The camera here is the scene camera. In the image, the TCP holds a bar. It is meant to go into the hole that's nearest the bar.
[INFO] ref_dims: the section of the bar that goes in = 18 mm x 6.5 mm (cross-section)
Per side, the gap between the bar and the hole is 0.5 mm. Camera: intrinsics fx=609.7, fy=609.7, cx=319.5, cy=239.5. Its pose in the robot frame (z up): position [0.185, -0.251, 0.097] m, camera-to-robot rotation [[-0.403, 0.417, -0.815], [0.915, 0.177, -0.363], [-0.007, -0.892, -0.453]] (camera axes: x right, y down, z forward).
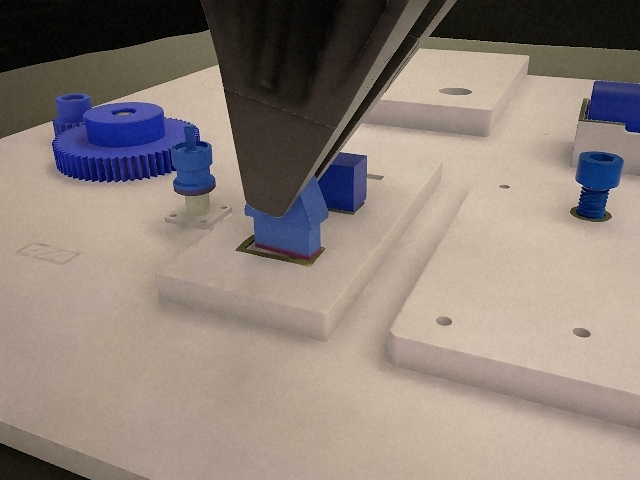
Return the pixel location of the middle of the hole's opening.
(279, 248)

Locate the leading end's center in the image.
(287, 249)

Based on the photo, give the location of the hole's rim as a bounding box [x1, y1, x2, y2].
[243, 237, 316, 261]

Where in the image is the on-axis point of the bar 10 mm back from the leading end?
(286, 216)

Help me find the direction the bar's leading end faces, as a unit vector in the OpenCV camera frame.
[0.02, 0.90, 0.44]

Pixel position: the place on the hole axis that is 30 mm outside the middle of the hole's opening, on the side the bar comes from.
(275, 147)

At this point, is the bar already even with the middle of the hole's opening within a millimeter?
Yes

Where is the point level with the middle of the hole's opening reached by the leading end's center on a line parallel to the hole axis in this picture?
(287, 250)

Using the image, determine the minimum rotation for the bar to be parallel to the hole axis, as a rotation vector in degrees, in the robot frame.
[-1, 0, 0]

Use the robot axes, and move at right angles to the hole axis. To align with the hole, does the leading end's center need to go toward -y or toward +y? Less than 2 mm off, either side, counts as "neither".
-y

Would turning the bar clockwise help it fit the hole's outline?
No.

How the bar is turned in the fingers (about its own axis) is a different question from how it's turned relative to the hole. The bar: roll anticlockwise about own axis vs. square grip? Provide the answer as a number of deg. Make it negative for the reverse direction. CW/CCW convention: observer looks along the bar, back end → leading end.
-6

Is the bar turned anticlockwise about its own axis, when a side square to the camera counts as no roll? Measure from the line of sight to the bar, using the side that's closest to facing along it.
No

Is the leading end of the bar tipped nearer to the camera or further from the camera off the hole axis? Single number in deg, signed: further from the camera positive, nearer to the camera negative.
-1

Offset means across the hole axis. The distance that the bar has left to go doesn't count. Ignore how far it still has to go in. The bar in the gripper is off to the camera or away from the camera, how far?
To the camera, 1.1 mm.

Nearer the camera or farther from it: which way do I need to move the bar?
Farther from it.

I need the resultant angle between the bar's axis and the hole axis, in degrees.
1

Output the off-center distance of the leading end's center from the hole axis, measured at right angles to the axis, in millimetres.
2.5
